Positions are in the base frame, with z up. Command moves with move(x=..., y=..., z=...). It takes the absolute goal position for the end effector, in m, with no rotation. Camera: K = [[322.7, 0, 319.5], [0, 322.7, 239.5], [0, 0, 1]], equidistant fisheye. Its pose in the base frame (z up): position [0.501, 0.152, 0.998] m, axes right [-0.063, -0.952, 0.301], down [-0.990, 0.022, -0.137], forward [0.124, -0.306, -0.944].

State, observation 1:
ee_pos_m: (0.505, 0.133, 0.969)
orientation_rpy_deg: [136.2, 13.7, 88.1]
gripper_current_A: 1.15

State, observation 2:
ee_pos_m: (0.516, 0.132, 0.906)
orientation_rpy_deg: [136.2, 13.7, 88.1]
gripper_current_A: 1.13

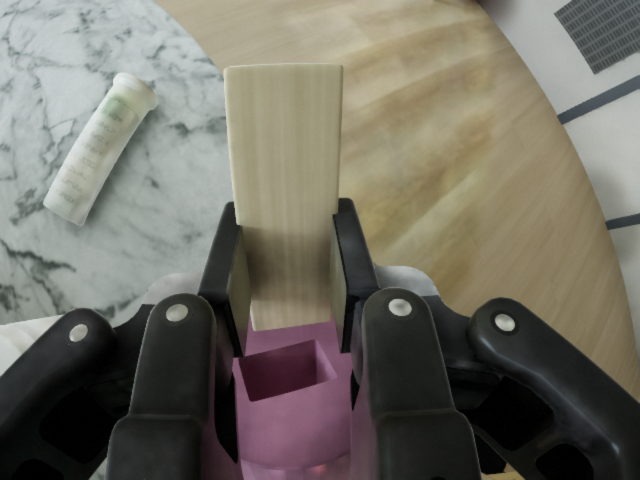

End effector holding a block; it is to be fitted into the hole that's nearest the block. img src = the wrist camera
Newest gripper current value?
1.13 A
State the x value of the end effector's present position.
0.516
